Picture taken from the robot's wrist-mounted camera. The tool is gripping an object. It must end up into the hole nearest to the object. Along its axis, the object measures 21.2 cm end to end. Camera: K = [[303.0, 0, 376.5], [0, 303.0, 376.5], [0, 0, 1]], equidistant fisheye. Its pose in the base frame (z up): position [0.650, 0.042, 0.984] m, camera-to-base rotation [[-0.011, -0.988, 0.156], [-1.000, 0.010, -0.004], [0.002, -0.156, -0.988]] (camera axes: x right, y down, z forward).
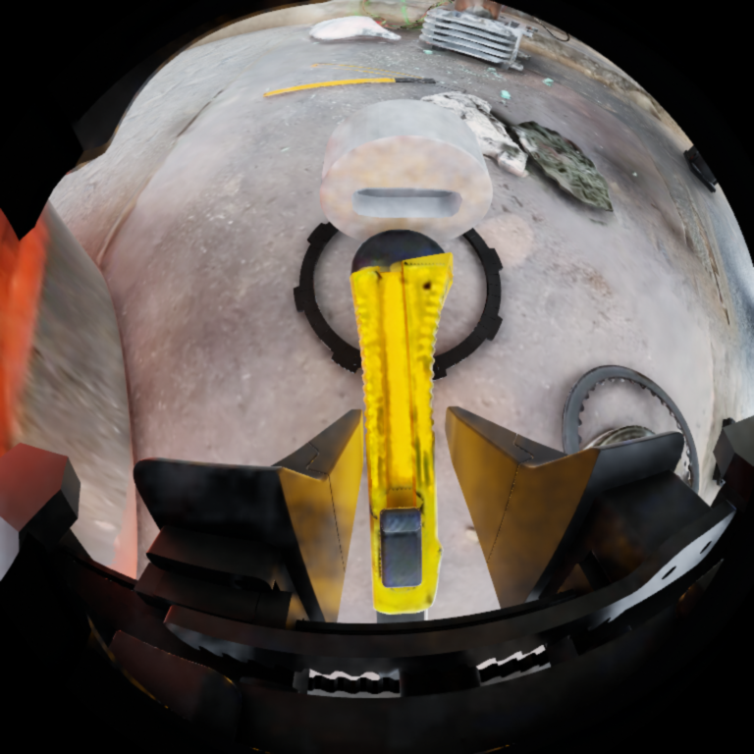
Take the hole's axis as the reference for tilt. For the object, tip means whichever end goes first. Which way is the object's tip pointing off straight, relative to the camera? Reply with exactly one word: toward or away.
away
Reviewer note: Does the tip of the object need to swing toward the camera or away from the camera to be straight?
The tip needs to swing 4° toward the camera.
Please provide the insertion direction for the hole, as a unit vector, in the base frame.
[1.00, 0.00, 0.00]
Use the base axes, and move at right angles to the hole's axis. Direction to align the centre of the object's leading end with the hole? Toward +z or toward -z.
+z
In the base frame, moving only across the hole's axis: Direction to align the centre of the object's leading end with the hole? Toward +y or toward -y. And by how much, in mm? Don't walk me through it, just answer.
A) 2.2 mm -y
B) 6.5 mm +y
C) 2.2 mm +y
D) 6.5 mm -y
A
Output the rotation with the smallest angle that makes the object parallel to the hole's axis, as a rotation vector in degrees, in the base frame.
[0, -4, -1]
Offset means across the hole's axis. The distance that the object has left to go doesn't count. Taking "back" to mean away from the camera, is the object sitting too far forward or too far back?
too far back
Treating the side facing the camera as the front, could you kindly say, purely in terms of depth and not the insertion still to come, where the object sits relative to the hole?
Behind it
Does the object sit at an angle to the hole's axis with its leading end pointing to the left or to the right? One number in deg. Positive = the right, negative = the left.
-1
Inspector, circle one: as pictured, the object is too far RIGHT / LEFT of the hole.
Left
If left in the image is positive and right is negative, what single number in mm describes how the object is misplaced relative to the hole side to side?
+4.5 mm
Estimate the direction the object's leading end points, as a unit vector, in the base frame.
[1.00, 0.02, -0.07]
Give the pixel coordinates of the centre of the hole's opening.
(407, 203)
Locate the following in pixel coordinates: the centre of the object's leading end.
(398, 233)
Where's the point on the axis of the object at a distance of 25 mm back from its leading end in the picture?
(401, 279)
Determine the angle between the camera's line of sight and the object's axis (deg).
50
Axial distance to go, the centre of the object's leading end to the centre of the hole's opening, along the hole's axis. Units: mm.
0.5 mm
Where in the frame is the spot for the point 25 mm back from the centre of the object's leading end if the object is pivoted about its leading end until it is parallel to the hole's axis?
(400, 281)
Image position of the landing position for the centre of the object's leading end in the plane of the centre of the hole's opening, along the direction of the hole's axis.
(398, 233)
